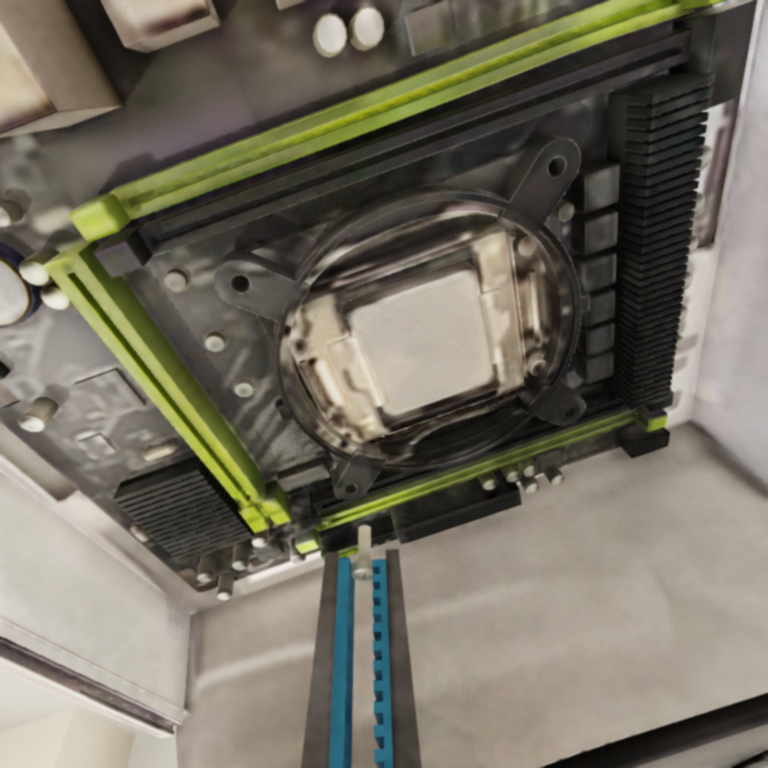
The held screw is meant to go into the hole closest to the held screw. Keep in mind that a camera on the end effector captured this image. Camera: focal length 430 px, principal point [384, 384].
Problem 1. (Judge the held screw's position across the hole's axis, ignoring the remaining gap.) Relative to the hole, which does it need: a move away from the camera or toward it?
away
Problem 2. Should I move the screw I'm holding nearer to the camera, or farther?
I should move it farther.
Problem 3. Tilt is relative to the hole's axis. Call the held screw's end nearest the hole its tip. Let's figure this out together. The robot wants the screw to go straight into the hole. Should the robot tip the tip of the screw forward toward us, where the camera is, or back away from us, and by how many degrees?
Back away from us, 8 degrees.
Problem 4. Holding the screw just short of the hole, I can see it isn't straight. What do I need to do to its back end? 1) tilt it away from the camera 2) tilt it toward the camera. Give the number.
2
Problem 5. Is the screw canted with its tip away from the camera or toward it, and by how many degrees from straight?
Tip toward the camera, 8°
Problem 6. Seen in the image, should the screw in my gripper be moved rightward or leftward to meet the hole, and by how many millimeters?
Leftward, 2 mm
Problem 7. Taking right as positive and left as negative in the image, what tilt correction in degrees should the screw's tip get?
-9°
